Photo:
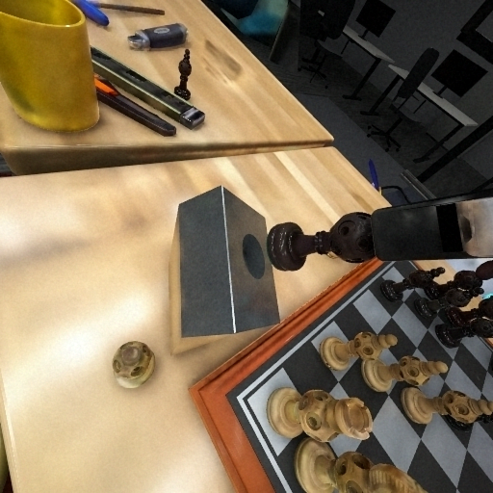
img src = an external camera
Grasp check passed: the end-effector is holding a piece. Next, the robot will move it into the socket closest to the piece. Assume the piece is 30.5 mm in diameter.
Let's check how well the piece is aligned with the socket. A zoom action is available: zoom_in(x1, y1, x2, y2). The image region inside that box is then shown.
zoom_in(230, 160, 410, 340)
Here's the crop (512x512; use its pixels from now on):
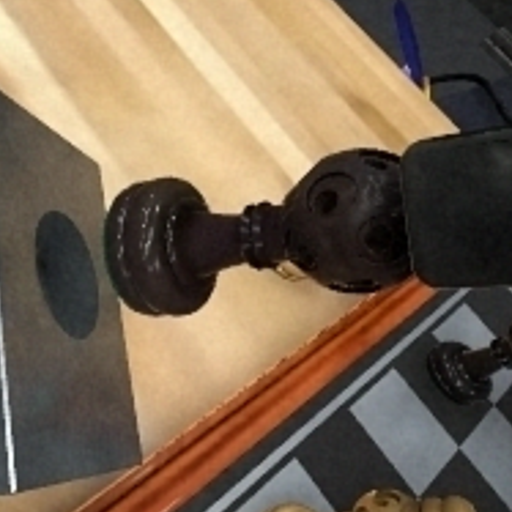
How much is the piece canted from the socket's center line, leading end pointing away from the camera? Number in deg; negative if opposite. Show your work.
If it were straight, the piece would be seen about 72° from end-on
It's seen about 55° from end-on
Its back end leans 72 - 55 = 17° nearer to the camera, so its leading end points further from the camera
Final answer: 17
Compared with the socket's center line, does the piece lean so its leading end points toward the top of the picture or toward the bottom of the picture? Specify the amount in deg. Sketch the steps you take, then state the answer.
Leading end at (143, 249)
50 mm back along its center line: (383, 219)
If it were straight, that would be at (388, 187)
The difference has a component of 29.3 px toward the bottom of the picture
At about 5.57 px/mm, that's 29.3 / 5.57 = 5.3 mm
Its back end leans asin(5.3 / 50) = 6° that way, so its leading end points toward the top of the picture
Final answer: up, 6 degrees
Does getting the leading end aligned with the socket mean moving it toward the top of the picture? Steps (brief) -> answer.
Leading end at (143, 249), socket at (69, 273)
Gap along the axis ≈ 18.6 mm
Pushed straight in, it lands at (70, 268)
Its miss has a component of 5.0 px toward the top of the picture
Scale that way ≈ 4.22 px/mm
Offset = 5.0 / 4.22 = 1.2 mm
Final answer: no
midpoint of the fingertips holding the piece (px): (435, 207)
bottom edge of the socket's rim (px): (85, 338)
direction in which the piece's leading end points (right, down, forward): [-0.71, 0.10, 0.70]
